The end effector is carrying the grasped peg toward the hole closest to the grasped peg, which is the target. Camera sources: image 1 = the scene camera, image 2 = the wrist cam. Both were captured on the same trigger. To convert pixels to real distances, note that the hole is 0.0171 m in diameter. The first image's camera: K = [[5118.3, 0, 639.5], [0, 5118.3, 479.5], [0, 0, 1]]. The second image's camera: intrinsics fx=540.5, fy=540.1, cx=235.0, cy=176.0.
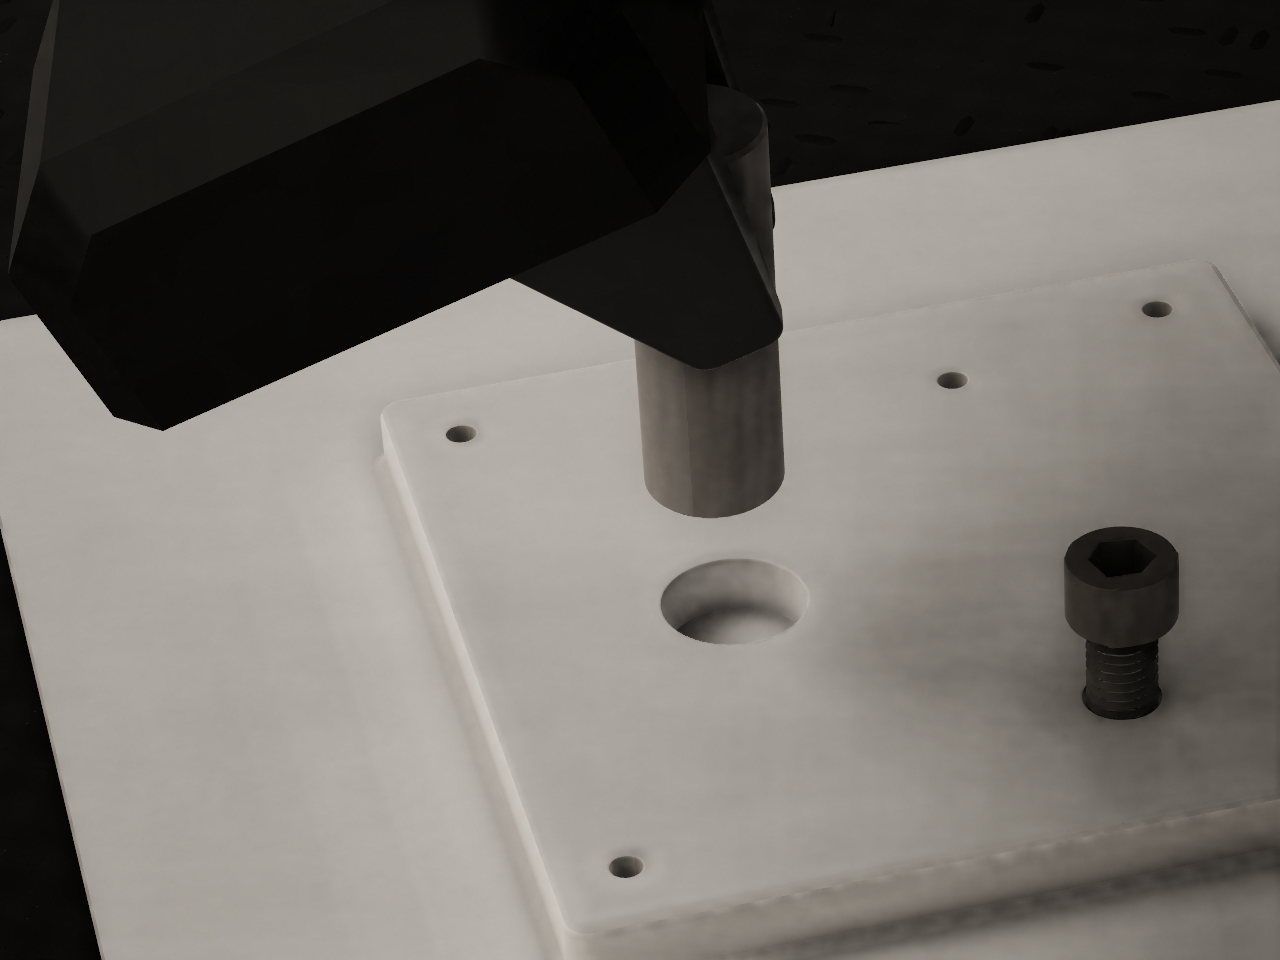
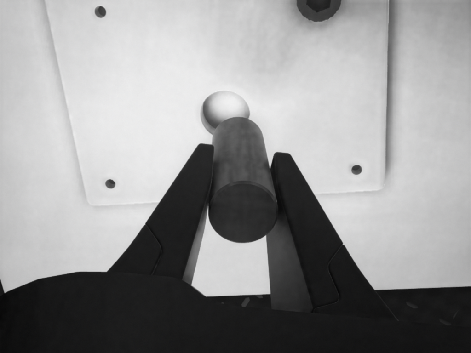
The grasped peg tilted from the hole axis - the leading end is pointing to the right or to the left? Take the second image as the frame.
Left
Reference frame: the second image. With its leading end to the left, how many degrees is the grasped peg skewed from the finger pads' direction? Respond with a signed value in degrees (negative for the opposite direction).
0
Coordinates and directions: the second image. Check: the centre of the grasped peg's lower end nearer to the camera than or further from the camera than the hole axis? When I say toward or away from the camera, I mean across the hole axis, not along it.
Further
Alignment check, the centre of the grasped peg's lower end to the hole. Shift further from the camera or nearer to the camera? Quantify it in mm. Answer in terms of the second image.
1.0 mm nearer
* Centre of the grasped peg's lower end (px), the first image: (714, 476)
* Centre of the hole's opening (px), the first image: (734, 600)
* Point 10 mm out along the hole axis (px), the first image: (730, 530)
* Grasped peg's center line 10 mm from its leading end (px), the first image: (710, 407)
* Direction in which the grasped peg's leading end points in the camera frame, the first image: [0.06, 0.78, 0.62]
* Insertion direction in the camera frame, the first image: [0.06, 0.83, 0.56]
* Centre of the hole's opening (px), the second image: (225, 114)
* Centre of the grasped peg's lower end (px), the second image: (237, 141)
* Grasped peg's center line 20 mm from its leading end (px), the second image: (239, 165)
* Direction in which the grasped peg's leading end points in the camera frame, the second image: [-0.02, -0.40, 0.92]
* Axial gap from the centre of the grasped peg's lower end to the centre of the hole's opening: 21.5 mm
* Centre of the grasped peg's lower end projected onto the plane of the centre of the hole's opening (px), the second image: (241, 120)
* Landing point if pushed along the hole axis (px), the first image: (723, 629)
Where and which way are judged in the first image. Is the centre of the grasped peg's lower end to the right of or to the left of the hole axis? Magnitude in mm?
1.4 mm left
